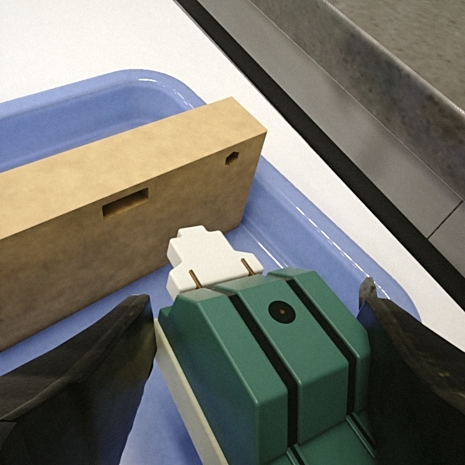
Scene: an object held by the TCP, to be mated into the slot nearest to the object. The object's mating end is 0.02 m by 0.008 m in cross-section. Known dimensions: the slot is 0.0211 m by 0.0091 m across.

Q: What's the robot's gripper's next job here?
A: Tilt the object's rear end 5° right and 13° farther from the camera, pivoting on its leading end. Roll it 12° counterclockwise, as seen from its rear end. Shift the object 11.4 mm left and 12.0 mm farther from the camera. Then push it straight in.

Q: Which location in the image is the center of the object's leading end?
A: (188, 234)

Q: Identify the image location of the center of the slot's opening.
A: (126, 203)

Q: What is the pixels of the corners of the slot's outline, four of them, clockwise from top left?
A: (101, 206), (148, 186), (148, 200), (103, 220)

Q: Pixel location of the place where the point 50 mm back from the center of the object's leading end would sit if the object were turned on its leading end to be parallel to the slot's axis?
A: (278, 345)

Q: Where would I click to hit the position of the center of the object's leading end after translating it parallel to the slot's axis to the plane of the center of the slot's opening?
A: (138, 172)

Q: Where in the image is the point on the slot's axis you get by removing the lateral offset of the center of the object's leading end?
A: (172, 264)
